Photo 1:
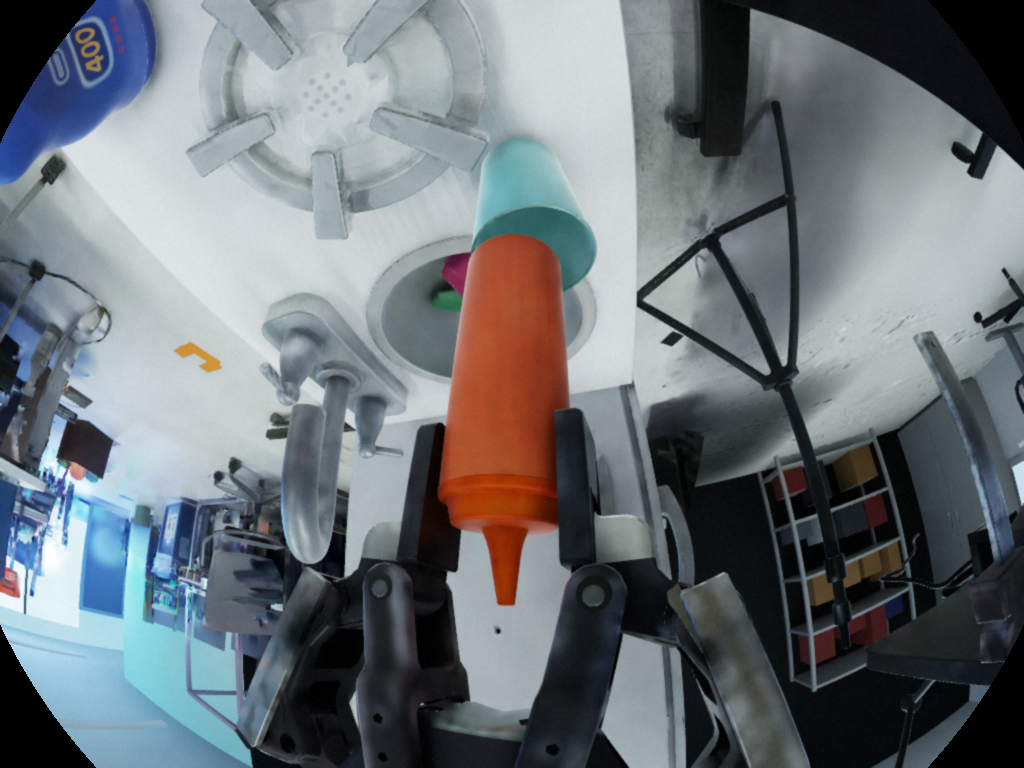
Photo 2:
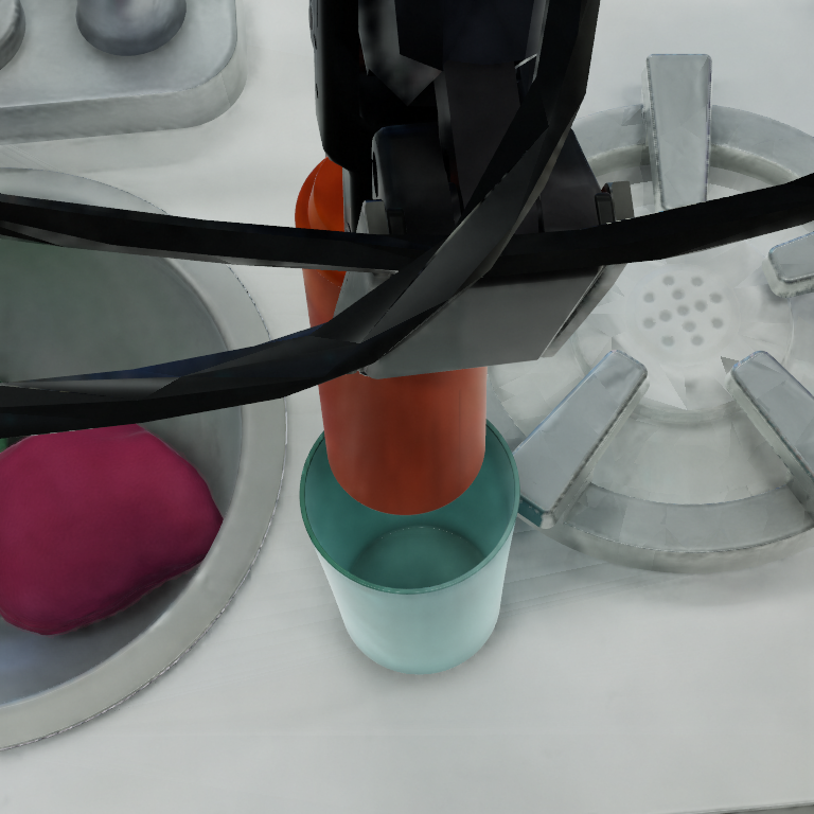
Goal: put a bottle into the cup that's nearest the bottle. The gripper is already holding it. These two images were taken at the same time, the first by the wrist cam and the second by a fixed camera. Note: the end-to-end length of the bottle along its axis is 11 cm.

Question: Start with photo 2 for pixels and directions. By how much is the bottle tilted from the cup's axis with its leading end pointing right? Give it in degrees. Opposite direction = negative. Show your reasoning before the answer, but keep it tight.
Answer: Leading end at (406, 448)
20 mm back along its center line: (403, 399)
If it were straight, that would be at (402, 407)
The difference has a component of 2.1 px right
At about 4.89 px/mm, that's 2.1 / 4.89 = 0.4 mm
Its rear end leans asin(0.4 / 20) = 1° that way, so its leading end points left
So: -1

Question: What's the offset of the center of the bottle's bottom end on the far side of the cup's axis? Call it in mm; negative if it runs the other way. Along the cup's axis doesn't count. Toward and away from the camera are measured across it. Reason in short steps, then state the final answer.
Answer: Photo 2: leading end at (406, 448), cup at (409, 489)
Photo 1: leading end at (514, 268), cup at (534, 256)
Let g be the gap along the axis, d the offset away from photo 2's camera, and s the offset to the right in photo 2
s ≈ 0.2 mm
In photo 2 it looks 8.9 mm out along the axis: 0.4 g + 0.92 d = 8.9
In photo 1 it looks 3.0 mm out along the axis: 0.66 g + 0.06 d - 0.75 s = 3.0
Solving: g = 4.1 mm, d = 7.9 mm
So: 7.9

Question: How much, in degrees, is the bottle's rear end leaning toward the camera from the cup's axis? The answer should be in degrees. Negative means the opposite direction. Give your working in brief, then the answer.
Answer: If it were straight, the bottle would be seen about 25° from end-on
It's seen about 30° from end-on
Its rear end leans 30 - 25 = 5° away from the camera, so its leading end points toward the camera
So: -5
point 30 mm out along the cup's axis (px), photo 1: (543, 317)
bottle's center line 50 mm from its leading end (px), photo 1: (510, 386)
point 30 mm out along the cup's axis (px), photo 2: (403, 430)
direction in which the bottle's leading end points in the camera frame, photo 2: [0.03, 0.51, 0.86]
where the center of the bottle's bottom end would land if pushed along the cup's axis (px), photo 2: (406, 455)
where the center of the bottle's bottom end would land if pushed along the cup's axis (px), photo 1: (513, 261)

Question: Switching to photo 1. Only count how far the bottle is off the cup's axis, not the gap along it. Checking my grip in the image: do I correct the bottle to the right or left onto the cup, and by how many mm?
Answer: Right, 7.9 mm

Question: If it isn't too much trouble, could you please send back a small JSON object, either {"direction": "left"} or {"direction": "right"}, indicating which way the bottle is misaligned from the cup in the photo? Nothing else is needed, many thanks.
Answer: {"direction": "left"}
